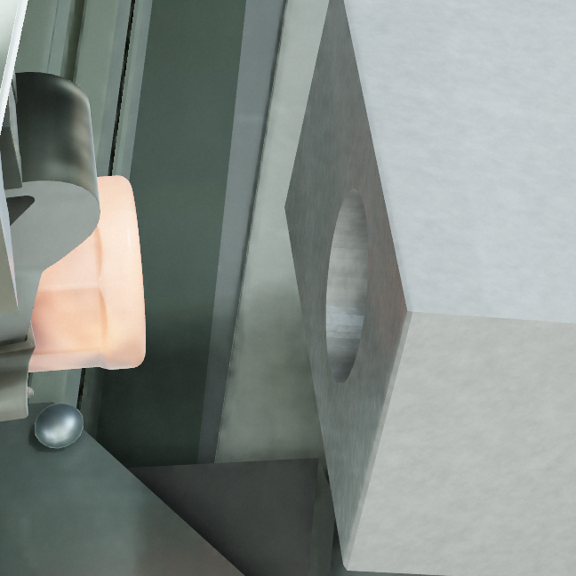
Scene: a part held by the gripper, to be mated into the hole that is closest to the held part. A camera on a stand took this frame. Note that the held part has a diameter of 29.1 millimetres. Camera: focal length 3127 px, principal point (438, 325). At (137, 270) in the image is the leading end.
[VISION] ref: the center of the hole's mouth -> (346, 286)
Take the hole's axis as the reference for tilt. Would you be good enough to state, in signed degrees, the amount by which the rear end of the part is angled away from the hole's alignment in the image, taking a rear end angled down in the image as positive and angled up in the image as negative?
+9°
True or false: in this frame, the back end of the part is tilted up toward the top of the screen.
False
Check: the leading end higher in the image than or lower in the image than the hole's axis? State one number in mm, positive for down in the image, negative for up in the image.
0
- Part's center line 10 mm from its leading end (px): (70, 276)
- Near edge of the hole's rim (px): (367, 288)
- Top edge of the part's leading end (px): (129, 174)
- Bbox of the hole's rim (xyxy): [325, 189, 368, 384]
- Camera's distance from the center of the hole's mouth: 47.9 cm
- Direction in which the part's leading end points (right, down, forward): [0.99, -0.08, 0.15]
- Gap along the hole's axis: 32 mm
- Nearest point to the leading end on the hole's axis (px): (137, 271)
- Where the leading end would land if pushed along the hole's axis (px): (346, 286)
